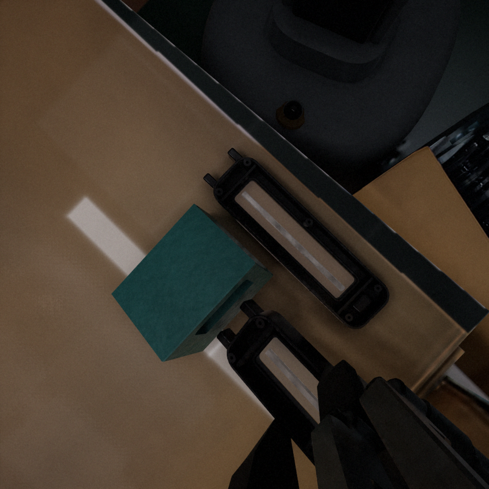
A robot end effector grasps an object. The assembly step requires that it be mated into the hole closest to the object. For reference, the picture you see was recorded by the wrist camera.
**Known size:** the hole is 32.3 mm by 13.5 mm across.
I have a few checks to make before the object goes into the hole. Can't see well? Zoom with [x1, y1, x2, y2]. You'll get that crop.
[150, 220, 330, 400]
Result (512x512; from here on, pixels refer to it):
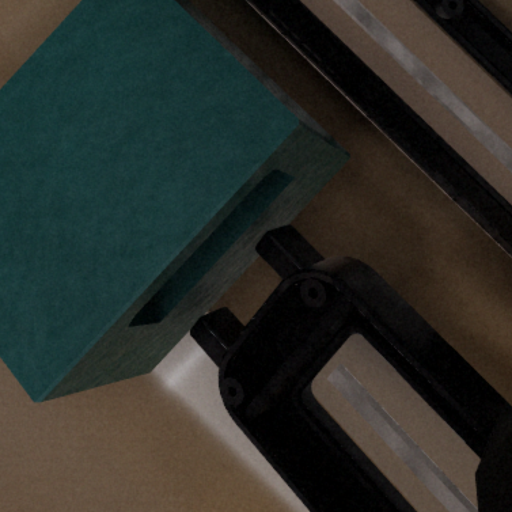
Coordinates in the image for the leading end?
(238, 277)
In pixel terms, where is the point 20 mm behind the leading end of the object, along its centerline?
(321, 367)
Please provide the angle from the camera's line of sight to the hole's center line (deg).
75 deg
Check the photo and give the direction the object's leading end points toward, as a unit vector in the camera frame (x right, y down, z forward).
[-0.68, -0.63, 0.38]
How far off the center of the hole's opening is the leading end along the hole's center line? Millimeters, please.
2.6 mm
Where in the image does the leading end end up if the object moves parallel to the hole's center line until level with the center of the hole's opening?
(228, 266)
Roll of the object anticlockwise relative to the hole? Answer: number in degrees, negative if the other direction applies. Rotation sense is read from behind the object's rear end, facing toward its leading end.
17
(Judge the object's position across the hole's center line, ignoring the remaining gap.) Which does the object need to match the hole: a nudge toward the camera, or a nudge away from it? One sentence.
It needs a nudge toward the camera.
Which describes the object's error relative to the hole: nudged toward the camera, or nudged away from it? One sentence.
It's nudged away from the camera.
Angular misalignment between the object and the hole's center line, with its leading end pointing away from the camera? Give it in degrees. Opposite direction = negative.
1
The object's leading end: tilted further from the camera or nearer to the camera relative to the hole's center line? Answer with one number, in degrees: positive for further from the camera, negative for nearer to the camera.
1
